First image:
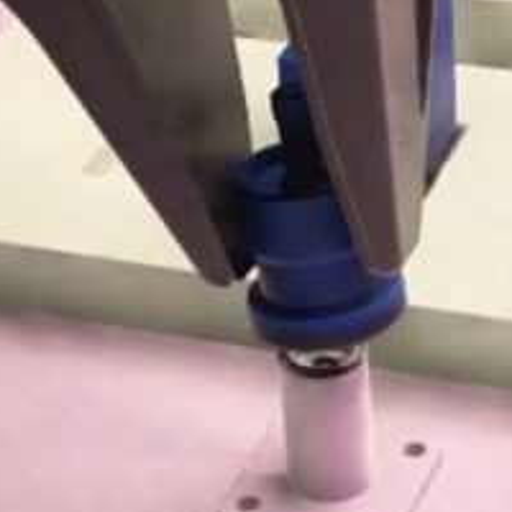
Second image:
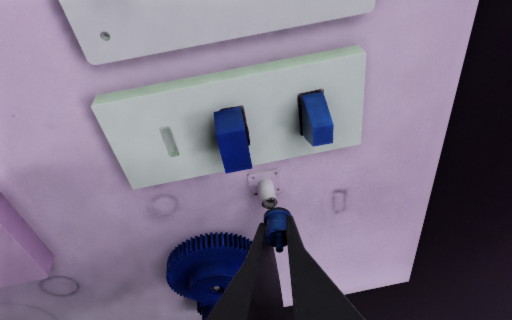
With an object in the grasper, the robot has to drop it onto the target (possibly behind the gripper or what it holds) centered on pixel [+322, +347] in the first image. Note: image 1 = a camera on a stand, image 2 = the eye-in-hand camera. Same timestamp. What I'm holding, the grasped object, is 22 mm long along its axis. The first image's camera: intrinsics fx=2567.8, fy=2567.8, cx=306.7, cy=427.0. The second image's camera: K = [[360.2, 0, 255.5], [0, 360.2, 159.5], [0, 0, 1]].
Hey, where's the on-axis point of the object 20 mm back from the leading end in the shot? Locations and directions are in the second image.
(279, 247)
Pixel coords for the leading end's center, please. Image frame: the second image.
(277, 216)
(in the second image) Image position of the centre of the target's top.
(269, 203)
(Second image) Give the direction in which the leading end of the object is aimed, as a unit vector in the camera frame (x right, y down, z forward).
[0.01, -0.58, 0.82]
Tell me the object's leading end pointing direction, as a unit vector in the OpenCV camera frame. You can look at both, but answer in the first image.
[0.16, 0.86, 0.48]
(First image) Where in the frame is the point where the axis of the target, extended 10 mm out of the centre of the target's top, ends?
(315, 257)
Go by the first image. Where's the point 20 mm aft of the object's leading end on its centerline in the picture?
(293, 110)
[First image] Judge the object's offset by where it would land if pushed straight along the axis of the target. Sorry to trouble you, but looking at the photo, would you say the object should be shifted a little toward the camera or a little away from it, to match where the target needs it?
away
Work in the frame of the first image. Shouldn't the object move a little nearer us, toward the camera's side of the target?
No
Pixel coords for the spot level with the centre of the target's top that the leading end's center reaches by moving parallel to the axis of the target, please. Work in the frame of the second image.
(275, 207)
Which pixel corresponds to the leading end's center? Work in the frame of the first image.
(329, 316)
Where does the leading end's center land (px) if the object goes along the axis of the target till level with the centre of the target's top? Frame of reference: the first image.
(333, 375)
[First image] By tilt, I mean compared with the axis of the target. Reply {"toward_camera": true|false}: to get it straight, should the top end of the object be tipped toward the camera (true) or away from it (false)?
{"toward_camera": true}
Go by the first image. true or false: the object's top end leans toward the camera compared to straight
false
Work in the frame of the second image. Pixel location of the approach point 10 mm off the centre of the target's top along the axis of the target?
(273, 218)
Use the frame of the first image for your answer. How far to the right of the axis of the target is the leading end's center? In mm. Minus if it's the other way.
0.8
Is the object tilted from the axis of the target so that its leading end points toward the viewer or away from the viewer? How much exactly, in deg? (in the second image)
Away, 5°
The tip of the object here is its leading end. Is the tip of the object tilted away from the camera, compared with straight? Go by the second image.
Yes
